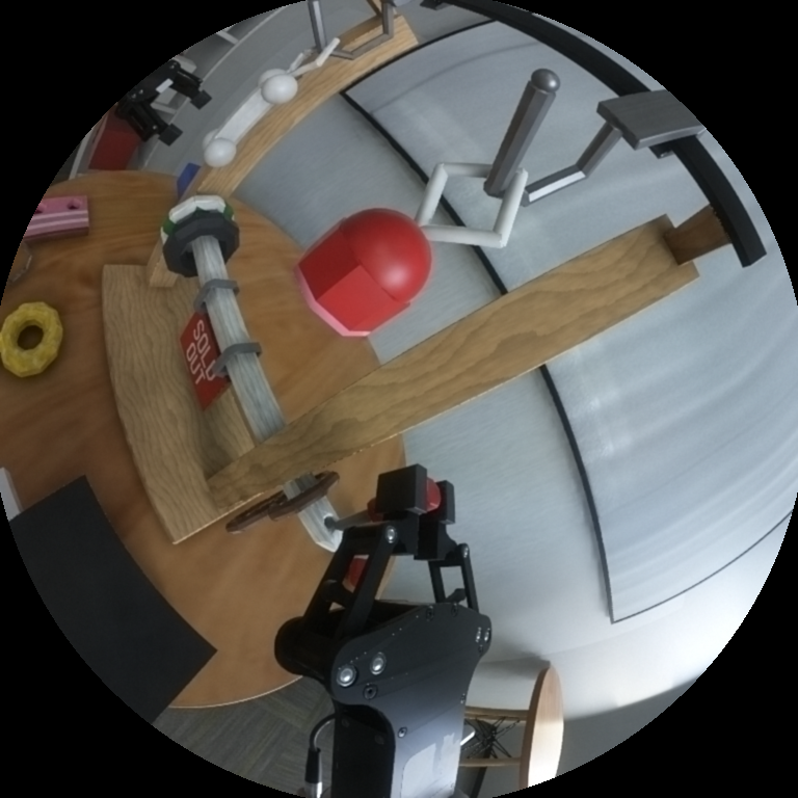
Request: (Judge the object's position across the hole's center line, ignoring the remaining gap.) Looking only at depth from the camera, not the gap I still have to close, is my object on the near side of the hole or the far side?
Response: It's on the near side.
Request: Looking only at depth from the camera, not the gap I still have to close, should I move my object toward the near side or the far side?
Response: Toward the far side.
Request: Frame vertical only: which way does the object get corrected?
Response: Toward the top
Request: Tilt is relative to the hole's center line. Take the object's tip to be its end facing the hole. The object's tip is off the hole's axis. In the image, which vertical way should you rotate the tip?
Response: Up
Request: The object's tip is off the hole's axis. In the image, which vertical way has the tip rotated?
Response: Down
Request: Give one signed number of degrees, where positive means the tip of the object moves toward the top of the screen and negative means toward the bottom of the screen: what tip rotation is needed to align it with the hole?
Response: 5
